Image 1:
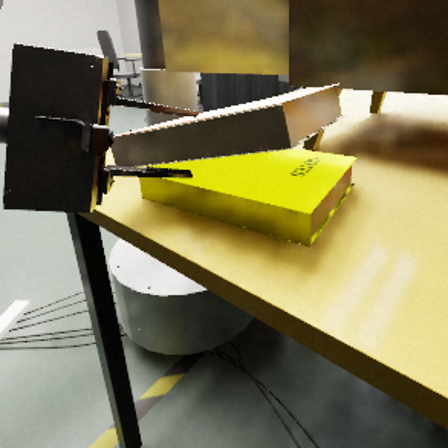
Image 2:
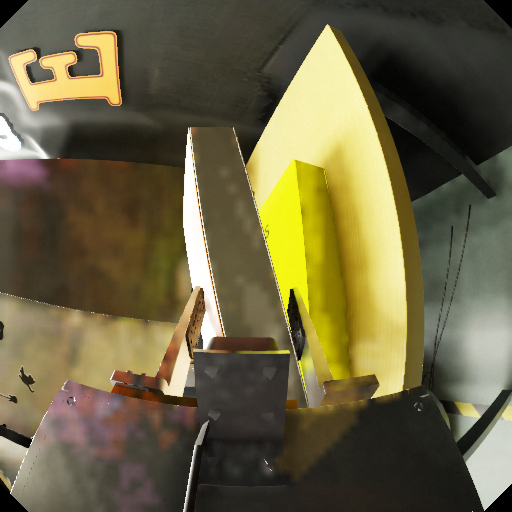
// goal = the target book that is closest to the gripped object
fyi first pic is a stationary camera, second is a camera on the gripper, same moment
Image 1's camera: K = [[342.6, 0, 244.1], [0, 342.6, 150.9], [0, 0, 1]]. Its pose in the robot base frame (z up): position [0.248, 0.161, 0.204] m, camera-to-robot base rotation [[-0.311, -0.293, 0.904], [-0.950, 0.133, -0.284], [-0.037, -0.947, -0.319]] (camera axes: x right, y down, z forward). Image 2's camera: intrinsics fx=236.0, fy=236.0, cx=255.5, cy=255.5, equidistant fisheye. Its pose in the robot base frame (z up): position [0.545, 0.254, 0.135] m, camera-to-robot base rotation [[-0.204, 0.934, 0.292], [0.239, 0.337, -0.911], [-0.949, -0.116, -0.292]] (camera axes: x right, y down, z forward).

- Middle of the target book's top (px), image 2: (266, 289)
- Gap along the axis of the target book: 38.2 mm
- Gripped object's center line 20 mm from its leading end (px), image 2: (220, 287)

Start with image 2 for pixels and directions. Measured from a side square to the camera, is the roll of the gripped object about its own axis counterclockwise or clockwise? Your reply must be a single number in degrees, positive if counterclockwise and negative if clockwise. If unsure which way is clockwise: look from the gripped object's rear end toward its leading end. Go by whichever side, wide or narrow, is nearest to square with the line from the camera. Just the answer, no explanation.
12
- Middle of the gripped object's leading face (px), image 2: (240, 284)
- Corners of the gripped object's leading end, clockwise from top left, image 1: (116, 169), (201, 138), (346, 115), (291, 149)
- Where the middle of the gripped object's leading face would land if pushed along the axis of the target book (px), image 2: (277, 287)
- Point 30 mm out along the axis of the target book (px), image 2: (241, 287)
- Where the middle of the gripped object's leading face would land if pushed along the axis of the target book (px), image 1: (233, 171)
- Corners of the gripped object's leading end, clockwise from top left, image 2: (234, 127), (315, 430), (247, 389), (210, 220)

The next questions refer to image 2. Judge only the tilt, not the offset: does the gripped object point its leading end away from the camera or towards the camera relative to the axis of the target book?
Away
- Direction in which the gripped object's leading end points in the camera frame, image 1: [0.22, 0.96, 0.16]
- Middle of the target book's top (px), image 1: (249, 164)
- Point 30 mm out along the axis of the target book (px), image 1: (248, 142)
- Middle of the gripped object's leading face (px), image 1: (232, 142)

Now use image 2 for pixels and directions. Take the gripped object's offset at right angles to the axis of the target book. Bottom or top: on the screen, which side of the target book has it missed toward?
top

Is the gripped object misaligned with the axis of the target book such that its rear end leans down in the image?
Yes
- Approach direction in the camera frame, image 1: [0.04, 0.95, 0.32]

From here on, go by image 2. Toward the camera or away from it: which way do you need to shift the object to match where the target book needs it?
Away
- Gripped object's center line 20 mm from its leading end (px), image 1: (228, 126)

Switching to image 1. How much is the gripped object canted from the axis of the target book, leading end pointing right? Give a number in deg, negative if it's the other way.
11

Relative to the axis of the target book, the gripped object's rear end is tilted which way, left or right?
Left
